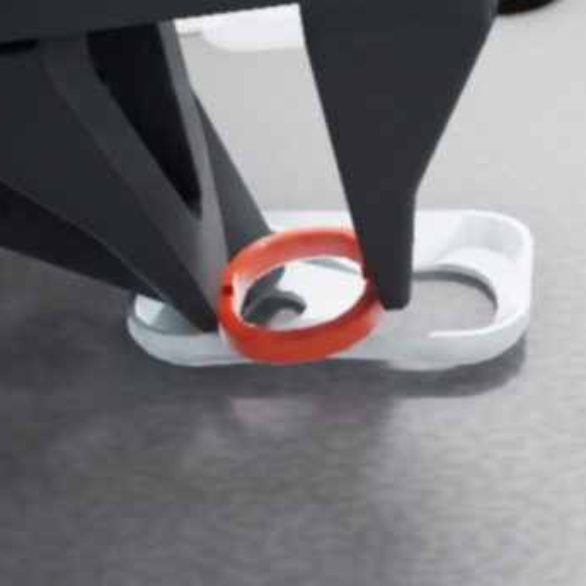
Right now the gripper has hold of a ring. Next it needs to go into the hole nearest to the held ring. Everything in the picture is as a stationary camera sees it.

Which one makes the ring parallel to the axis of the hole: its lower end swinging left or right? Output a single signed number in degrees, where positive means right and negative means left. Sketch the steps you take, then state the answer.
Lower end at (305,305)
10 mm back along its center line: (291,239)
If it were straight, that would be at (301,236)
The difference has a component of 9.8 px left
At about 7.89 px/mm, that's 9.8 / 7.89 = 1.2 mm
Its top leans asin(1.2 / 10) = 7° that way, so its lower end points right
=> -7
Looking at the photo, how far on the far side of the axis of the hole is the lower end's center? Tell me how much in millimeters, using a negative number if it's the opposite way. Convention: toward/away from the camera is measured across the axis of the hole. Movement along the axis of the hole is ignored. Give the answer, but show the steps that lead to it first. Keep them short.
Lower end at (305,305), hole at (333,274)
Gap along the axis ≈ 3.1 mm
Pushed straight in, it lands at (306,326)
Its miss has a component of 51.2 px toward the camera
Scale that way ≈ 3.58 px/mm
Offset = 51.2 / 3.58 = 14.3 mm
=> -14.3
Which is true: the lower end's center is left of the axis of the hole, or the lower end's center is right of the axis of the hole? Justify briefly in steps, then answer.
Lower end at (305,305), hole at (333,274)
Gap along the axis ≈ 3.1 mm
Pushed straight in, it lands at (306,326)
Its miss has a component of 29.5 px left
Scale that way ≈ 7.6 px/mm
Offset = 29.5 / 7.6 = 3.9 mm
=> Left
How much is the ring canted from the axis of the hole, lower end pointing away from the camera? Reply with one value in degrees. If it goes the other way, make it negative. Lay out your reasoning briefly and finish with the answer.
If it were straight, the ring would be seen about 62° from end-on
It's seen about 60° from end-on
Its top leans 62 - 60 = 2° toward the camera, so its lower end points away from the camera
=> 2
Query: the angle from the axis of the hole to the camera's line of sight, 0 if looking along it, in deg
62°
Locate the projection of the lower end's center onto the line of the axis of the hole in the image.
(332,253)
